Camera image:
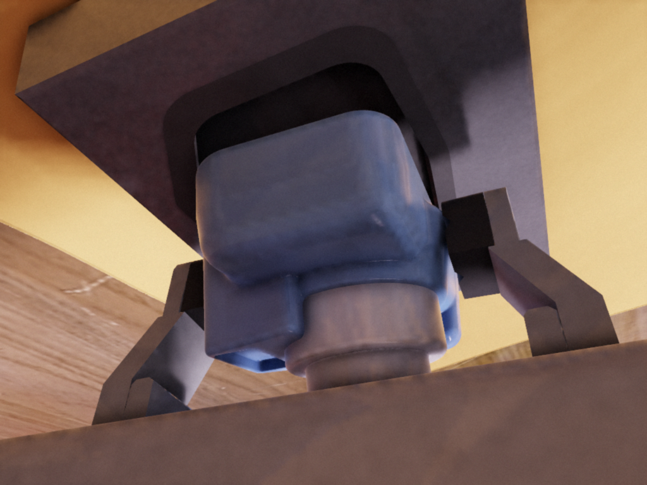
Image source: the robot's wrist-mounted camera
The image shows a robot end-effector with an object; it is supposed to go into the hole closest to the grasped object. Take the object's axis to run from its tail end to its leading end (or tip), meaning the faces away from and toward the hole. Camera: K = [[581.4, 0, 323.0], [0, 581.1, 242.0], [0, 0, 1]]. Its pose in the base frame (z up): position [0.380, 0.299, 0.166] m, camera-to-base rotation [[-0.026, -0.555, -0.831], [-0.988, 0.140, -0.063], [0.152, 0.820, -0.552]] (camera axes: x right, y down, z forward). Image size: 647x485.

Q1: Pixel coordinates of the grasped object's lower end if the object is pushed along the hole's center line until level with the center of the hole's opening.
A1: x=328, y=192

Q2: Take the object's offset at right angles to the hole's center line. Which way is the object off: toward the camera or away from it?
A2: Toward the camera, 5.6 mm.

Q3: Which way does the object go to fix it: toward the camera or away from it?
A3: Away from the camera, 5.6 mm.

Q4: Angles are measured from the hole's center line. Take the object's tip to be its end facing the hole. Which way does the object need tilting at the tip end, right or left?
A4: Left

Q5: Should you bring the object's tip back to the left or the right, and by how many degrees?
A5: The left, 4°

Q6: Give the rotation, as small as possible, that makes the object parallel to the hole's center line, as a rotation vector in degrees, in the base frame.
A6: [3, 10, 0]

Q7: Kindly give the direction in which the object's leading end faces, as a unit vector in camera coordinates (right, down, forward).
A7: [-0.10, -0.91, 0.40]

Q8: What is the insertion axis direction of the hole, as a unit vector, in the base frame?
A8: [0.00, 0.00, -1.00]

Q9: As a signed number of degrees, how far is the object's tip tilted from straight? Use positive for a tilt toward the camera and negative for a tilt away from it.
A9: +10°

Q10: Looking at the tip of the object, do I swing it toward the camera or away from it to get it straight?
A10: Away

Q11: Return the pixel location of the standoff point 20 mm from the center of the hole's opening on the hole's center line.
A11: x=342, y=267

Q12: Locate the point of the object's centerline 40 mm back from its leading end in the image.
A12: x=351, y=369

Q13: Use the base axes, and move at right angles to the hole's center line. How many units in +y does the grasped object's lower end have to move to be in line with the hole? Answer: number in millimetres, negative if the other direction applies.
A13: -0.1

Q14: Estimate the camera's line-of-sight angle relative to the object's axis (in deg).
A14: 64 deg

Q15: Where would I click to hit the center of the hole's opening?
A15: x=329, y=204

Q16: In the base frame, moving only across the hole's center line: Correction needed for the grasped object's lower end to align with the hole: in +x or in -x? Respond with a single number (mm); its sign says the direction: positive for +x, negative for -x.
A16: -5.6

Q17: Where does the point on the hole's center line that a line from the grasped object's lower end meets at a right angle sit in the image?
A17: x=333, y=225
